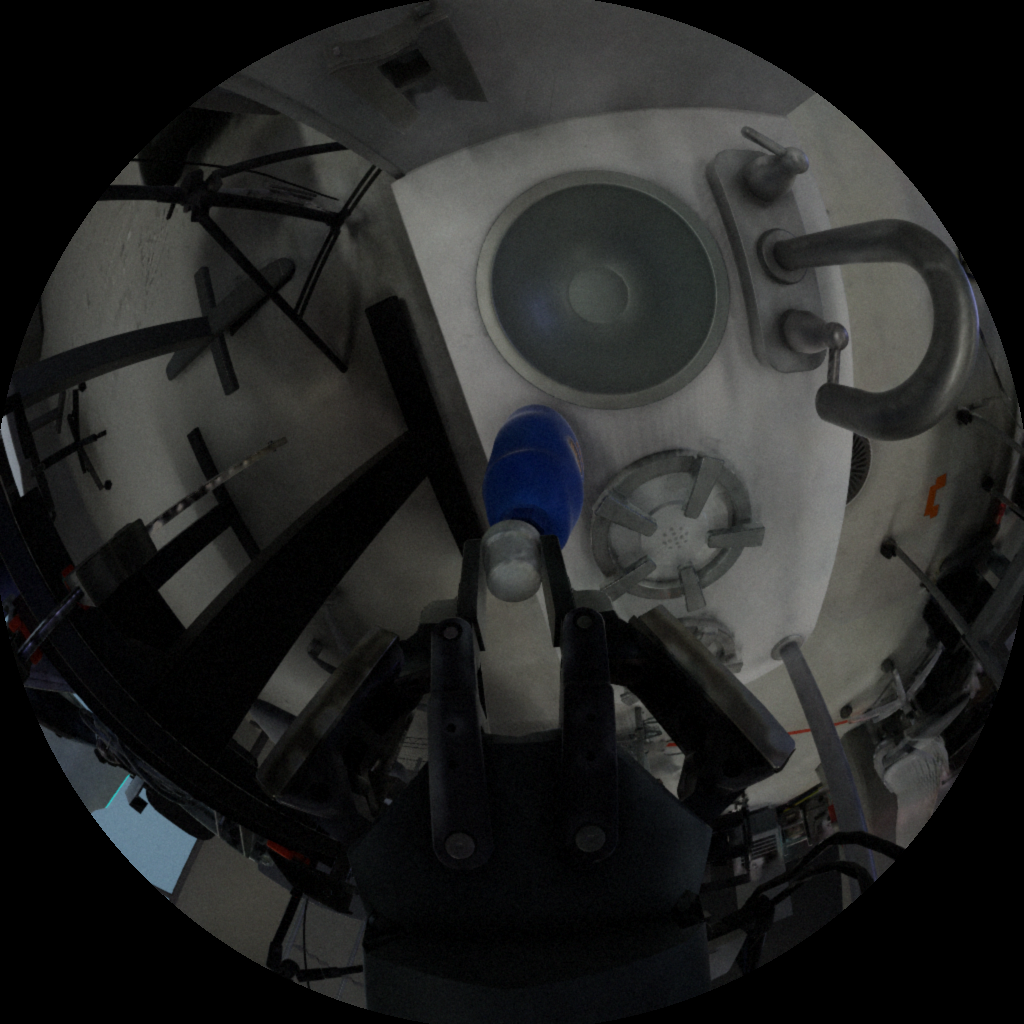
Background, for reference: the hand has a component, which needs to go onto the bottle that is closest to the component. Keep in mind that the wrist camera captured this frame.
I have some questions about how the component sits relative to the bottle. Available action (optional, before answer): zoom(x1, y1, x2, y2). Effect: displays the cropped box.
zoom(440, 480, 560, 600)
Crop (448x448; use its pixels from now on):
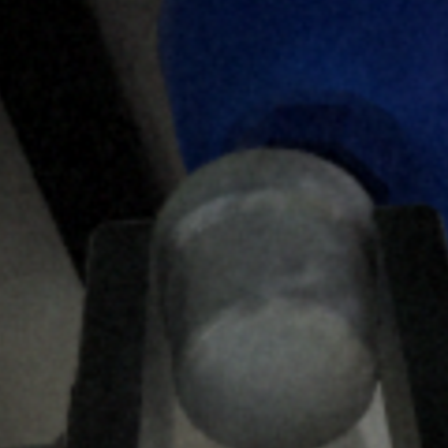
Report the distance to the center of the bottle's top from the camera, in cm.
15.0 cm
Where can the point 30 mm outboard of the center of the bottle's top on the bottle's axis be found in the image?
x=265, y=384
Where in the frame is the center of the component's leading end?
x=267, y=247
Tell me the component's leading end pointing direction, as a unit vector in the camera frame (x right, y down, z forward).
[-0.05, -0.47, 0.88]
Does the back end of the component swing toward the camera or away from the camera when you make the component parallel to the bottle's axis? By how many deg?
away, 3.7 deg
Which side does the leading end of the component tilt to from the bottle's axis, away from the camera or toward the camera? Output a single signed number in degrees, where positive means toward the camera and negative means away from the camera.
-3.7
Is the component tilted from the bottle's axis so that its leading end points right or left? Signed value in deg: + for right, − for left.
-10.7
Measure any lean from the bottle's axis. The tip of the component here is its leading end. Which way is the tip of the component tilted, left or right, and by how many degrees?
Left, 10.7 degrees
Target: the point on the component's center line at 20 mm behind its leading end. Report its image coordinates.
x=277, y=362
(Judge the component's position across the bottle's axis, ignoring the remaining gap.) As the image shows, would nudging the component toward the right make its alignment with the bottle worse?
No
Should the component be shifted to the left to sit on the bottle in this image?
No
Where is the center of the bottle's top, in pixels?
x=306, y=211
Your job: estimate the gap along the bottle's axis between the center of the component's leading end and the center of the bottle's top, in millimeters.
8.1 mm
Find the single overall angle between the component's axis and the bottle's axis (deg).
11.3 deg
